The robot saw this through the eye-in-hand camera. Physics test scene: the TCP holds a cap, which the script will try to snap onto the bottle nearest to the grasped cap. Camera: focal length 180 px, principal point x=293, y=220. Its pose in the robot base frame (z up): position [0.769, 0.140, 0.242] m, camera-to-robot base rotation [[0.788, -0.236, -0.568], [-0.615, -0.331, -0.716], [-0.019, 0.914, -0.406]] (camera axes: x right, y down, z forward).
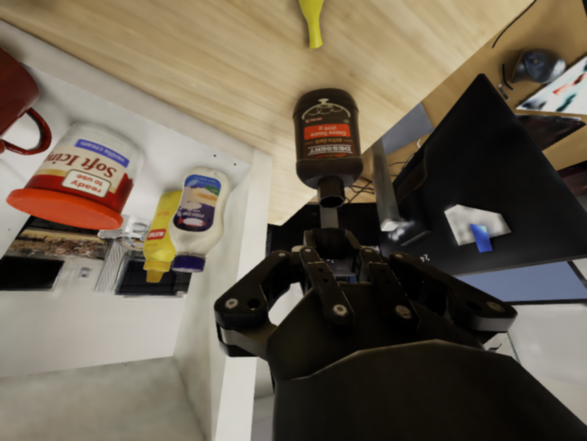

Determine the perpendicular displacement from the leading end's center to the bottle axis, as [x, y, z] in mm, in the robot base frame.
[4.2, -1.7, 0.0]

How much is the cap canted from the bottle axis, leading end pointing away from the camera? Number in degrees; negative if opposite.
-14

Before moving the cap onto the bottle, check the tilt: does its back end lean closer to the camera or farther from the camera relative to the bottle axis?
Farther

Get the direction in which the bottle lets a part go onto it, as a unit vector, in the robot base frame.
[0.00, 0.00, -1.00]

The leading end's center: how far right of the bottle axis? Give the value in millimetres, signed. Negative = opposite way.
-4.6

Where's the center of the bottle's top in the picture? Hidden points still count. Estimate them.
x=331, y=202

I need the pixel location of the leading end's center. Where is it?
x=328, y=229

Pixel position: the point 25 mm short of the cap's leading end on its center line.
x=329, y=257

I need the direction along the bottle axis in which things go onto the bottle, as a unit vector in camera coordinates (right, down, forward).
[0.02, -0.91, 0.41]

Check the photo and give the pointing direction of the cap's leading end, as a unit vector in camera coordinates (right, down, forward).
[0.01, -0.98, 0.18]

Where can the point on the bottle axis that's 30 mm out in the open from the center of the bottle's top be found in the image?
x=333, y=231

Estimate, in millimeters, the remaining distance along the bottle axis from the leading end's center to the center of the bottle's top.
28.1 mm

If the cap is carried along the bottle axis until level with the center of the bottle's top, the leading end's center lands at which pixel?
x=326, y=202

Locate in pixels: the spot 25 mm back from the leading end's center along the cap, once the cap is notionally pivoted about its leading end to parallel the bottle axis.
x=330, y=257

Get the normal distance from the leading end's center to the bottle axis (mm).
4.6 mm
